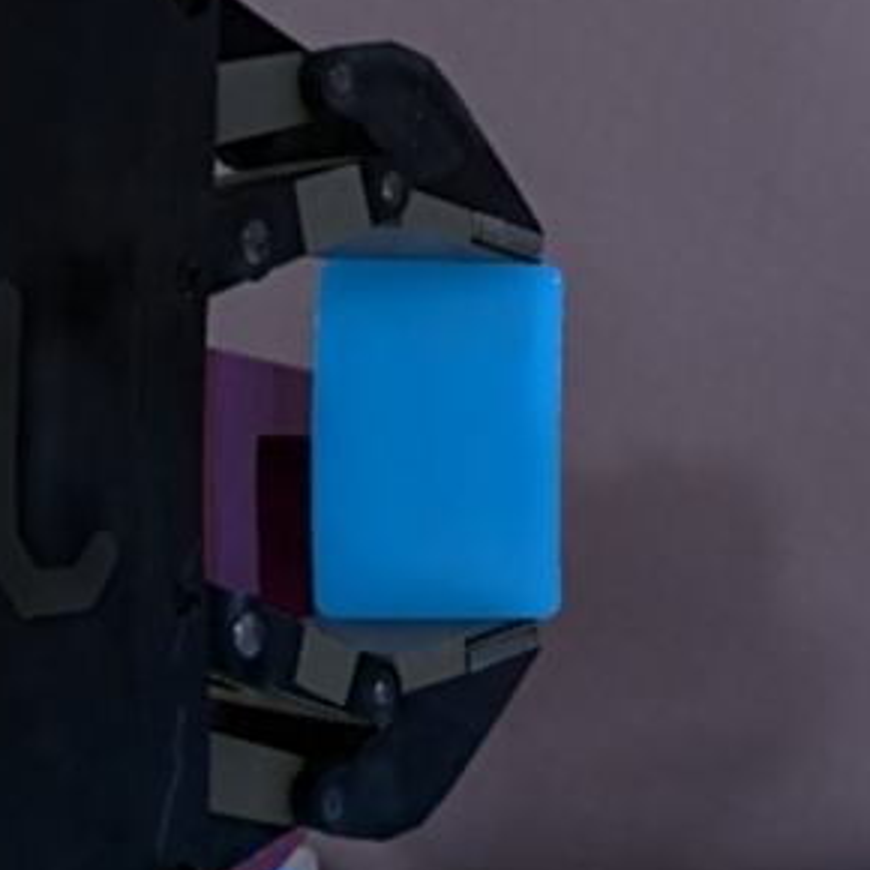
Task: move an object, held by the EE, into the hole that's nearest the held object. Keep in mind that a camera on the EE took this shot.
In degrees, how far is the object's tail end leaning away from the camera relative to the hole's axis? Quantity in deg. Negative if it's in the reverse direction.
7.0

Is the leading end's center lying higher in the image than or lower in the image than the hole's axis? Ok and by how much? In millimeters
Higher, 26.0 mm

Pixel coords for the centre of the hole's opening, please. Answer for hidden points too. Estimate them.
(289, 606)

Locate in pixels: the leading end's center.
(326, 438)

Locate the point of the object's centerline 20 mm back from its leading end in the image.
(451, 440)

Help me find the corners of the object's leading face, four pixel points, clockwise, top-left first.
(318, 259), (344, 283), (340, 592), (314, 616)

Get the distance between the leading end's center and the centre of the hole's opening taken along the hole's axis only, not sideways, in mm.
7.0 mm

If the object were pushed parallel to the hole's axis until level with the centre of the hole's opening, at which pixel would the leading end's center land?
(284, 437)

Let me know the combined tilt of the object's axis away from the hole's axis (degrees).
7.0 degrees
